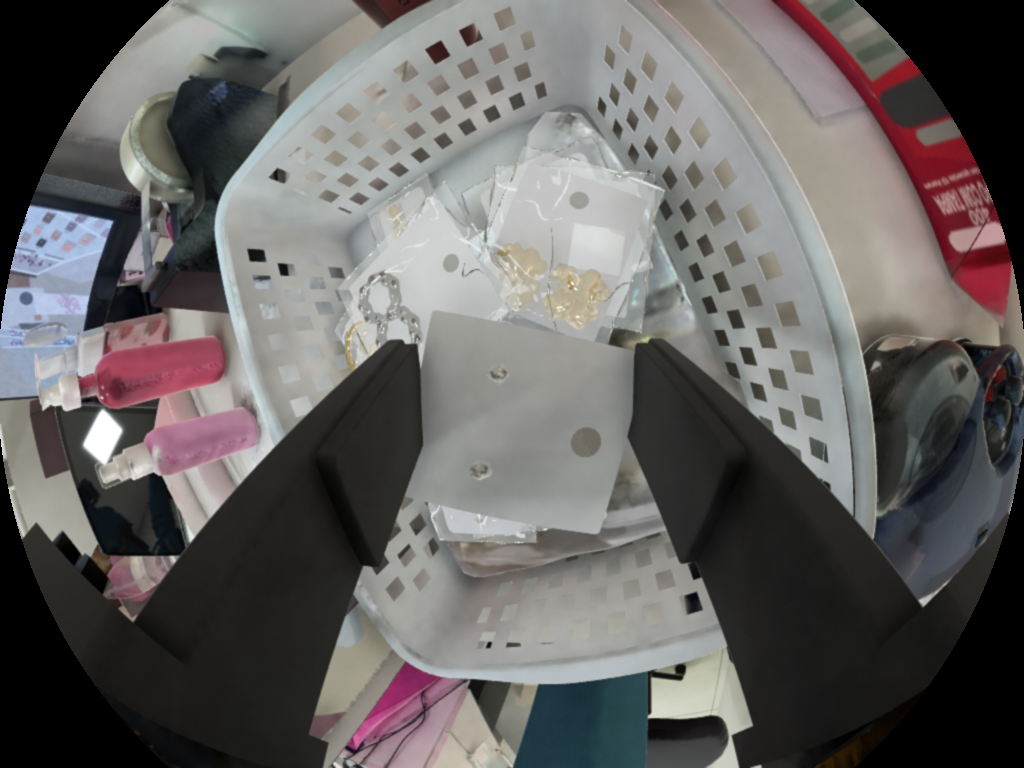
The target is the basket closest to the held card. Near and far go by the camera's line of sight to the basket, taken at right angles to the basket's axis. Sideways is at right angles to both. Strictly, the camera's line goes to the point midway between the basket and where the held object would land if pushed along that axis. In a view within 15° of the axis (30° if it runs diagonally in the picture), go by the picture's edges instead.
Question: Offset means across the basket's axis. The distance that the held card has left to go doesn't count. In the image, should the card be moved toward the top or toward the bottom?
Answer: Top

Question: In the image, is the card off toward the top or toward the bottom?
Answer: Bottom

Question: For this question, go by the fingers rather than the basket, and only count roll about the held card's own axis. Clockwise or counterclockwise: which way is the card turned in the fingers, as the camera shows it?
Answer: clockwise

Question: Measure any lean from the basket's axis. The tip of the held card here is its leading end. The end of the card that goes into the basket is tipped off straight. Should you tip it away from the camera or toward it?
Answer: toward

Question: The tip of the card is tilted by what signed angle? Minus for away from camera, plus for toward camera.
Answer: -14°

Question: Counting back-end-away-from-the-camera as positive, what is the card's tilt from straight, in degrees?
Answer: -14 degrees

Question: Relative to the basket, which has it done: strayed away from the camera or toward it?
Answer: toward
